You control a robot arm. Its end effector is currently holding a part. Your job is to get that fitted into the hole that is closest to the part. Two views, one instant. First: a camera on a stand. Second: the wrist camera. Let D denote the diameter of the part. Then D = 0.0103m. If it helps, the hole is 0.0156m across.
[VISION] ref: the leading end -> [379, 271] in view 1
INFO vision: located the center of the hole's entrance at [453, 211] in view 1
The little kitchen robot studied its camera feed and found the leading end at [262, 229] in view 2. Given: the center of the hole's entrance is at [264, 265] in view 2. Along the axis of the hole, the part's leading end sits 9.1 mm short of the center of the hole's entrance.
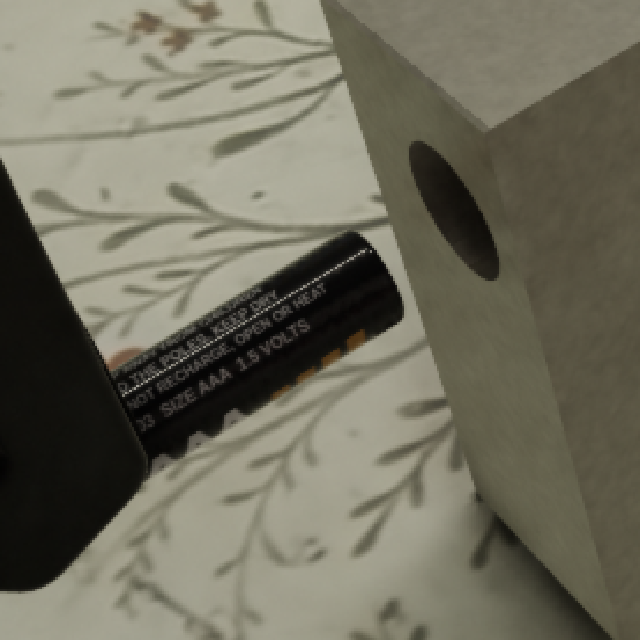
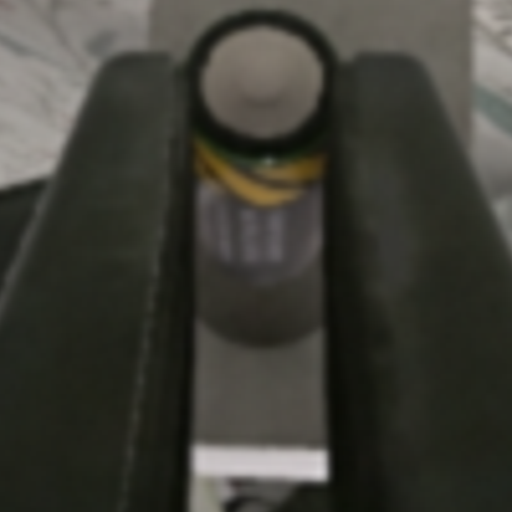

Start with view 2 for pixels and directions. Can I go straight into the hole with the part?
Yes. It's lined up and straight, so slide it straight in.
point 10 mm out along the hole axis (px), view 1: [367, 263]
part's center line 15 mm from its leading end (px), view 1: [245, 353]
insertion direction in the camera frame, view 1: [0.81, -0.47, 0.35]
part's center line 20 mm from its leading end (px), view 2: [262, 173]
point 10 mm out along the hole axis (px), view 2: [264, 244]
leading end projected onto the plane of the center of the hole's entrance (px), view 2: [262, 249]
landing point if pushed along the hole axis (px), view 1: [458, 224]
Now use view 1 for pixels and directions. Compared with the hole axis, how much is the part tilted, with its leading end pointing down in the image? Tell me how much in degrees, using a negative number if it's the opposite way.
0
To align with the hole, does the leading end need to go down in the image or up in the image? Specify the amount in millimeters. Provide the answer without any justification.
1.3 mm up
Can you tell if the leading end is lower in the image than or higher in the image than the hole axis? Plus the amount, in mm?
1.3 mm lower
